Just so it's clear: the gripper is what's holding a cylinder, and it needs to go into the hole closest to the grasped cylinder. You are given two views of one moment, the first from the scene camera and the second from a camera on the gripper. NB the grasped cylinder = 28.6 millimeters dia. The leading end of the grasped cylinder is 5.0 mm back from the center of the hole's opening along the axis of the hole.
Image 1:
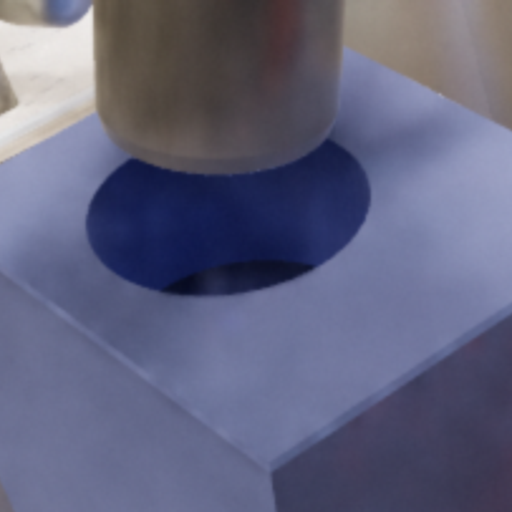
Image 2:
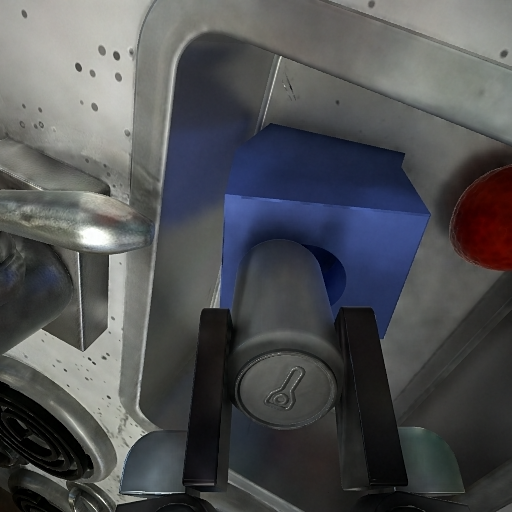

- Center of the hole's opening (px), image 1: (226, 205)
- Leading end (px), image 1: (217, 118)
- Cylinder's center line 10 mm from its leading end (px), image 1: (218, 40)
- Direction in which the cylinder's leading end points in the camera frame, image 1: [0.02, 0.81, 0.59]
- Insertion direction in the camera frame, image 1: [0.16, 0.74, 0.65]
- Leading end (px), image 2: (278, 275)
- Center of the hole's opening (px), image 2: (299, 282)
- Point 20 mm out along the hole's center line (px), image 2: (302, 322)
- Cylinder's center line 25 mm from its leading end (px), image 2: (281, 317)
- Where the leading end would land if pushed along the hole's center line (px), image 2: (278, 266)
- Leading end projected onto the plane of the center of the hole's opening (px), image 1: (222, 153)
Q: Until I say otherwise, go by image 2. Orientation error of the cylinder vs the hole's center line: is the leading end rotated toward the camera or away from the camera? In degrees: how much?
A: Away, 9°
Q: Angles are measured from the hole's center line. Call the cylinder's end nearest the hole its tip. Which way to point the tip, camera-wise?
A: Toward the camera.
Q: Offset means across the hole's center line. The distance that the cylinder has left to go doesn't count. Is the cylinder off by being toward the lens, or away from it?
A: Toward the lens, 7.5 mm.
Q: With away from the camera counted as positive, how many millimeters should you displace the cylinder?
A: 7.5 mm
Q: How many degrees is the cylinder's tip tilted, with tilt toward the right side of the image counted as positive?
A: -2°
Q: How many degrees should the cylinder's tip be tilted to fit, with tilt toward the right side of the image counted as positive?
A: 2°
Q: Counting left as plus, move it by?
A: -7.4 mm
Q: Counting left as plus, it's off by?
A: 7.4 mm
